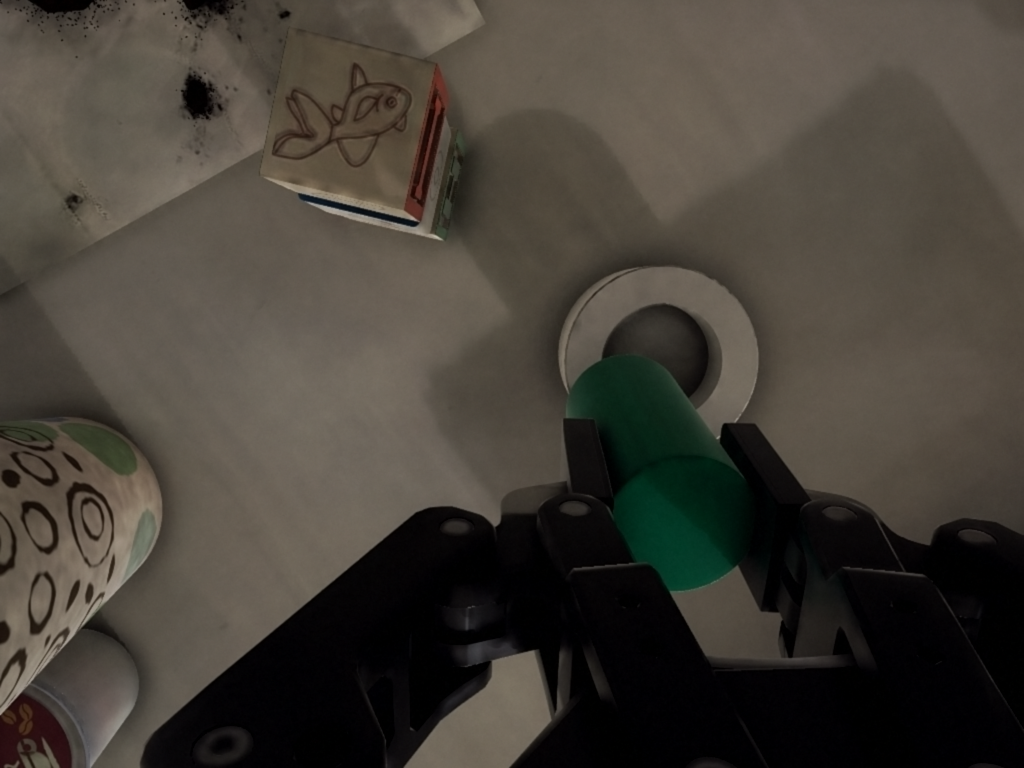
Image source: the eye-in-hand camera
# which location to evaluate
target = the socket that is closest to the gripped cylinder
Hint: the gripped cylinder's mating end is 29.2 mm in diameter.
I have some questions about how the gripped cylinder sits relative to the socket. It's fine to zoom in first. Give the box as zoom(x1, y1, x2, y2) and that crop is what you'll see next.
zoom(410, 270, 780, 640)
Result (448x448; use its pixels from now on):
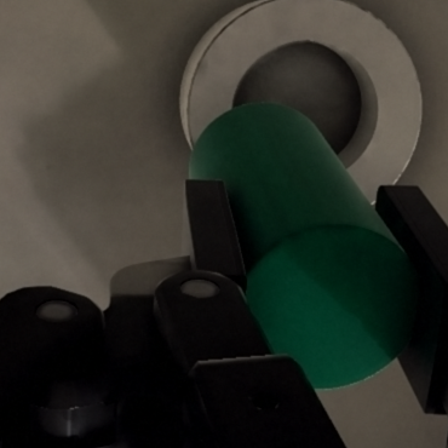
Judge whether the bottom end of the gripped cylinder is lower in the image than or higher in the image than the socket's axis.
lower
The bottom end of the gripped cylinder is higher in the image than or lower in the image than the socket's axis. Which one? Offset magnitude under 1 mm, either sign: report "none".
lower
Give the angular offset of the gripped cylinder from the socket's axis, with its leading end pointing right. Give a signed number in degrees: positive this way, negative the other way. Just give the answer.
-2.0
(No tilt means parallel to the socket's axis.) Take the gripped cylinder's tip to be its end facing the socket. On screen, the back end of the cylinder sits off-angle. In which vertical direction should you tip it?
Up
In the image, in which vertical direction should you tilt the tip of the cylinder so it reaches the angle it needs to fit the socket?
Down
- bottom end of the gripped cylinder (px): (257,166)
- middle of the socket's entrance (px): (304,112)
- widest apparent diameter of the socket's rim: 148 px
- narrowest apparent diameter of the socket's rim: 140 px
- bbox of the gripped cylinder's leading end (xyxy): [188, 101, 326, 227]
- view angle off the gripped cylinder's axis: 23.8°
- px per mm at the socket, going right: 4.4
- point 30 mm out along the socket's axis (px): (332,126)
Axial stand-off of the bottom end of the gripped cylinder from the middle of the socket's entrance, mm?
Hard to tell when looking along the axis: about 4 to 28 mm. A look from the side would help.
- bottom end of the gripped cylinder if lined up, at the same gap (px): (323,122)
